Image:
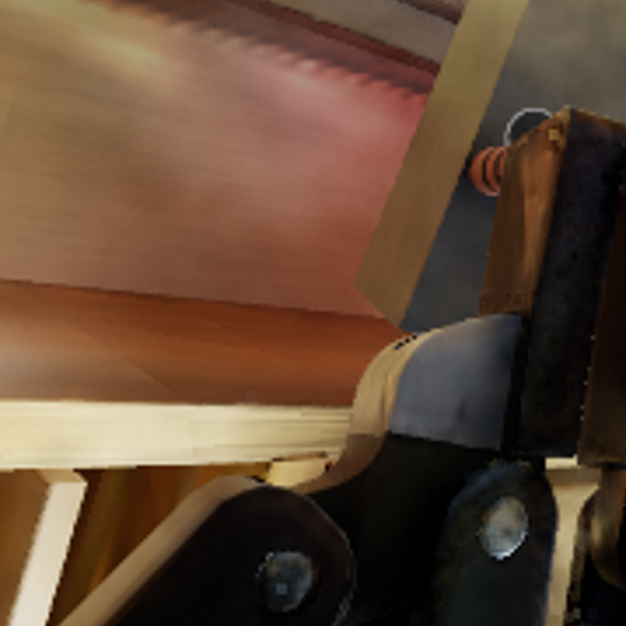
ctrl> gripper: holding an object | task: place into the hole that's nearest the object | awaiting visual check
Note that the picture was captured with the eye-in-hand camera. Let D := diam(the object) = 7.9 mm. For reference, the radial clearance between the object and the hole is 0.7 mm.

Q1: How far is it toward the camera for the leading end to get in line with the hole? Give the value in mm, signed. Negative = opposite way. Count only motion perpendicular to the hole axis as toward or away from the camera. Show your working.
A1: Leading end at (490, 172), hole at (533, 138)
Gap along the axis ≈ 1.2 mm
Pushed straight in, it lands at (488, 171)
Its miss has a component of 39.3 px toward the camera
Scale that way ≈ 5.56 px/mm
Offset = 39.3 / 5.56 = 7.1 mm
=> -7.1

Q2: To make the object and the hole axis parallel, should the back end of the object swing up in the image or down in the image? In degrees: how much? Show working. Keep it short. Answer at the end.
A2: Leading end at (490, 172)
50 mm back along its center line: (612, 161)
If it were straight, that would be at (610, 199)
The difference has a component of 38.1 px up in the image
At about 8.13 px/mm, that's 38.1 / 8.13 = 4.7 mm
Its back end leans asin(4.7 / 50) = 5° that way, so its leading end points down in the image
=> 5° down

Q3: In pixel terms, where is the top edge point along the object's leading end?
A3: (493, 150)

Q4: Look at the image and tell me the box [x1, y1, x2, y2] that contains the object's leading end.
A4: [468, 150, 511, 194]

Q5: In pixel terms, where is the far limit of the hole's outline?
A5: (558, 142)

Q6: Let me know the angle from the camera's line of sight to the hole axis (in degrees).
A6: 20
